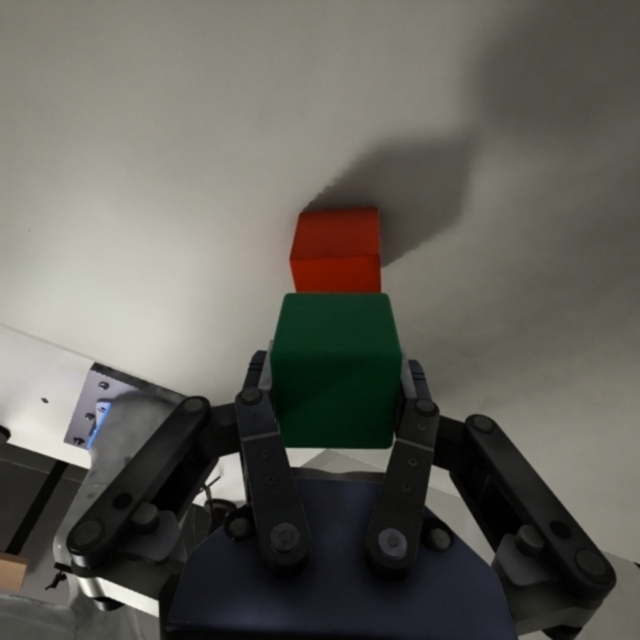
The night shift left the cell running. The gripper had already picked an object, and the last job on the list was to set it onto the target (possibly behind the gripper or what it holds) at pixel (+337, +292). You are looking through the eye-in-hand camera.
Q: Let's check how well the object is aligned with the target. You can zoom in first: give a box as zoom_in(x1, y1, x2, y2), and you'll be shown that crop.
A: zoom_in(180, 110, 520, 450)
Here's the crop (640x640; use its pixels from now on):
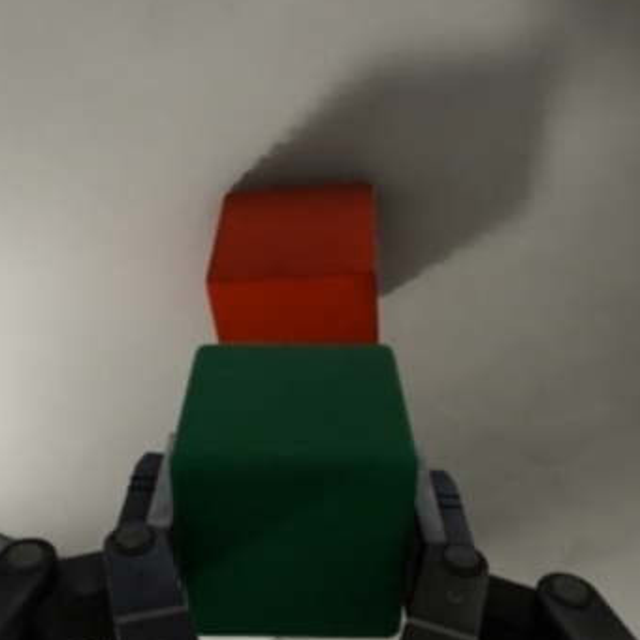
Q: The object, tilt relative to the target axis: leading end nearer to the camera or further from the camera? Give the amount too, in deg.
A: Further, 14°
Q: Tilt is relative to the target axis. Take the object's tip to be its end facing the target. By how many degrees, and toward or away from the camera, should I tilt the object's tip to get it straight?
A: 14 degrees, toward the camera.
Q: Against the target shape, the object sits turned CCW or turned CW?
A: CW
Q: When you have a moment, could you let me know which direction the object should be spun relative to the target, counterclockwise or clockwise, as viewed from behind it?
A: Counterclockwise
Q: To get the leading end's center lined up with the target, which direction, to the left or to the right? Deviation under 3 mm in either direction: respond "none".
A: none
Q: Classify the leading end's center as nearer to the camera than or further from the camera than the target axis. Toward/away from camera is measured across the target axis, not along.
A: Nearer
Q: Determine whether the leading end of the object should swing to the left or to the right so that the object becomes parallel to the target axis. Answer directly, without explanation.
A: Right
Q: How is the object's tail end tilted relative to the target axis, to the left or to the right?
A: Right
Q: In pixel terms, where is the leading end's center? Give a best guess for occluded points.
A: (293, 426)
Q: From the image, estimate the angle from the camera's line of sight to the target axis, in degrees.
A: 41°
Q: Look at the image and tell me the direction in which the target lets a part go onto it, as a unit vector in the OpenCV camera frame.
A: [0.08, -0.70, 0.71]
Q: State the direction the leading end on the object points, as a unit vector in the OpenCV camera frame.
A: [0.03, -0.52, 0.86]
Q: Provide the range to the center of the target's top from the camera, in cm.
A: 23.4 cm
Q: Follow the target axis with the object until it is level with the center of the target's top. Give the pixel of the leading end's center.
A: (300, 333)
